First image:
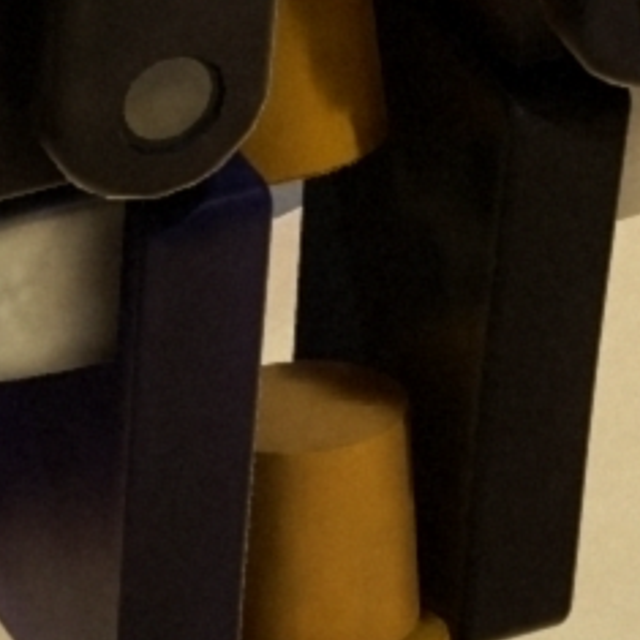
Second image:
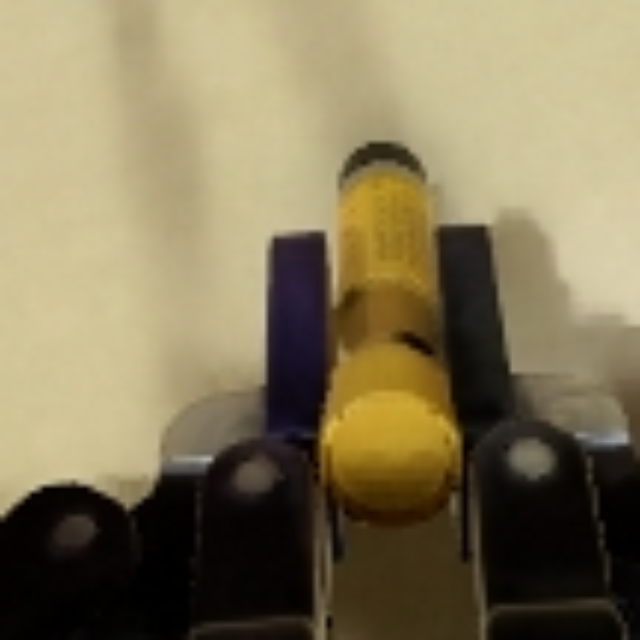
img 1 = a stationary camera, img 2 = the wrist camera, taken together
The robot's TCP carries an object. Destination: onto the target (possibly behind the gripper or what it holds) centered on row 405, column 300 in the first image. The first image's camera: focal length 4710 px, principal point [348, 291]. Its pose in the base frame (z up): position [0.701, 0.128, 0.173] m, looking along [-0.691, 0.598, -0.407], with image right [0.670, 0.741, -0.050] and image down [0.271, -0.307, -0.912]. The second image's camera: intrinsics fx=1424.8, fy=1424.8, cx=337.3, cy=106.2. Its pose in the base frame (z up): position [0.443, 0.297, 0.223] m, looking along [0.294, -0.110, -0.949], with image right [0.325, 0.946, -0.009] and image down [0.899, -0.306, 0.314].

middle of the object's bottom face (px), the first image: [245, 154]
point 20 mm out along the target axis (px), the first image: [279, 56]
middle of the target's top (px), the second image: [394, 372]
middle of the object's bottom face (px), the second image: [388, 406]
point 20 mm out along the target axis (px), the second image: [399, 460]
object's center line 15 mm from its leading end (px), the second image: [390, 461]
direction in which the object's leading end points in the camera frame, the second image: [0.03, -0.17, 0.99]
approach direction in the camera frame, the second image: [0.01, -0.31, 0.95]
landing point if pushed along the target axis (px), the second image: [385, 350]
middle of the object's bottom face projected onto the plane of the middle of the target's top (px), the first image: [260, 388]

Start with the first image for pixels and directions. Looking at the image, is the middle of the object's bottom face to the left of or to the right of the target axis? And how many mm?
left, 2.1 mm

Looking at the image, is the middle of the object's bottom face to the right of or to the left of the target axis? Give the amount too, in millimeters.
left, 2.1 mm

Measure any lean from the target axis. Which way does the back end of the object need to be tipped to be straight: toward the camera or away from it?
The back end needs to be tipped toward the camera.

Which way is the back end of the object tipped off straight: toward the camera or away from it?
The back end is tipped away from the camera.

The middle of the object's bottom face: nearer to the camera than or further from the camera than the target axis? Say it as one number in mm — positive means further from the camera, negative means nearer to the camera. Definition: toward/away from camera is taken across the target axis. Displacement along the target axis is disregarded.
2.5

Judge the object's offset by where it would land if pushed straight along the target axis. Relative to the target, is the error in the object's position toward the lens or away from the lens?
Away from the lens

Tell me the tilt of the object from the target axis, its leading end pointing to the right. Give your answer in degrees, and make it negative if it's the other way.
3.9
